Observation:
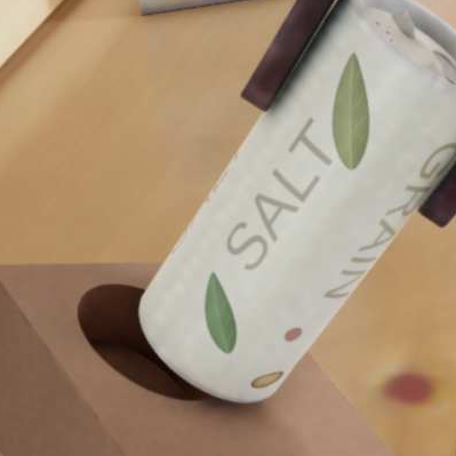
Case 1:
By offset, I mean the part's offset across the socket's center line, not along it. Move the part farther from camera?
No

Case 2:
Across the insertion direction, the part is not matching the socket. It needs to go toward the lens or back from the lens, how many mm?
Toward the lens, 5.3 mm.

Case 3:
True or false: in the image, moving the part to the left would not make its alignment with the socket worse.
True

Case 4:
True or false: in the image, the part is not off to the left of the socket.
True

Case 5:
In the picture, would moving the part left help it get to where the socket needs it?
Yes

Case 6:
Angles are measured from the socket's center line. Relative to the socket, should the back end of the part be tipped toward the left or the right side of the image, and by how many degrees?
Toward the left side, 3 degrees
